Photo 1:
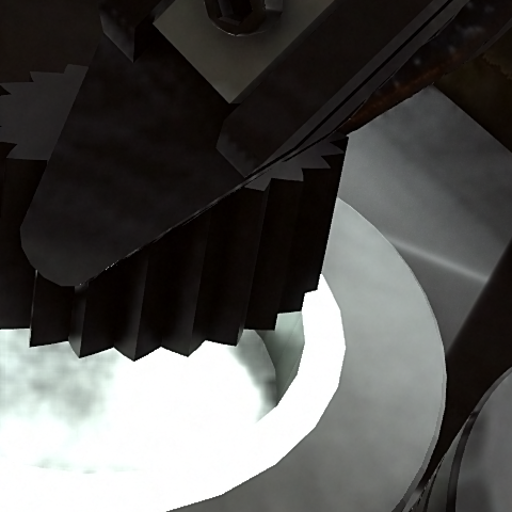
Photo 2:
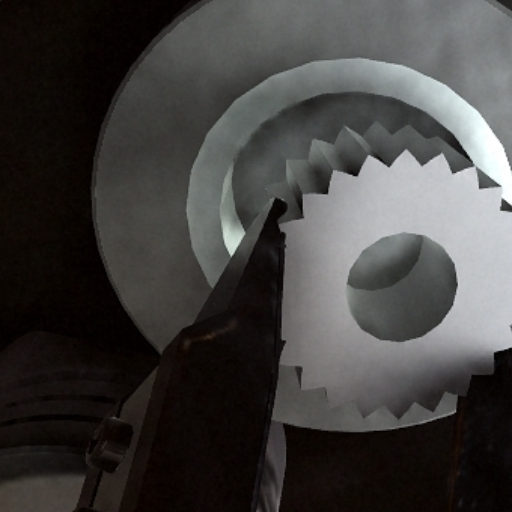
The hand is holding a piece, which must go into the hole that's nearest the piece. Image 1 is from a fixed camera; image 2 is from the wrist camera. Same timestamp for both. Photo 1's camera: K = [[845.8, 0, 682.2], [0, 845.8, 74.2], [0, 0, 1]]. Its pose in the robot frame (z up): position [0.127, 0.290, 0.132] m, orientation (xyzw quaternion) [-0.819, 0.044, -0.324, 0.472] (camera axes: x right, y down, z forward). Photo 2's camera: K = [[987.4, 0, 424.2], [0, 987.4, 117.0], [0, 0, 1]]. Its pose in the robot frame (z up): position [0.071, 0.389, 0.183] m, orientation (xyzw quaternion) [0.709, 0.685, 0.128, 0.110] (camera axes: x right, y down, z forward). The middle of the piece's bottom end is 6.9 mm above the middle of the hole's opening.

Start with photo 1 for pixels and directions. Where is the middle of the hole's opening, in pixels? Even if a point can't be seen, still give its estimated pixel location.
(128, 321)
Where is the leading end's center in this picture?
(158, 264)
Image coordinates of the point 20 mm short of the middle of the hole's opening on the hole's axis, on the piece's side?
(172, 204)
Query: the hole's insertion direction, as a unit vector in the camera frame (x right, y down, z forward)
[-0.49, 0.80, 0.35]
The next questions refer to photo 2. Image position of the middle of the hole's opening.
(353, 217)
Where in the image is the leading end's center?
(373, 242)
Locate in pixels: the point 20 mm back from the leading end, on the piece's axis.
(401, 286)
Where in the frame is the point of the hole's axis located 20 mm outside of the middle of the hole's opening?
(348, 275)
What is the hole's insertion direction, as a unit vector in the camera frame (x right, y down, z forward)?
[-0.03, -0.33, 0.94]
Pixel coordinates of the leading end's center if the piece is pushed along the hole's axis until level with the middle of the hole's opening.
(374, 224)
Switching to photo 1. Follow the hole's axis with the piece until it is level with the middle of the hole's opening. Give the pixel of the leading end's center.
(144, 301)
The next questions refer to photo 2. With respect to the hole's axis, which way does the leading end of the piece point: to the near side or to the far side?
Far side
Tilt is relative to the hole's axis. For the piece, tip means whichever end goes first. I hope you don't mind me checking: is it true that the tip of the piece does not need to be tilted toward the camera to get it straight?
No
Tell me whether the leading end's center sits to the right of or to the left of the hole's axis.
Right
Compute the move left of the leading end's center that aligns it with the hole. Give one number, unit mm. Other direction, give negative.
3.6
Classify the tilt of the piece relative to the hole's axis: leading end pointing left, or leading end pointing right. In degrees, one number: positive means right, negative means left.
-11
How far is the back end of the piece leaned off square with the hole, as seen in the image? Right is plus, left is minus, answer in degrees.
11°
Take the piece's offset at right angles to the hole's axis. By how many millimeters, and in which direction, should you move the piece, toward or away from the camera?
1.0 mm toward the camera
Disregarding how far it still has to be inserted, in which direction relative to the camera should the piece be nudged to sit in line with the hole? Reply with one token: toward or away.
toward
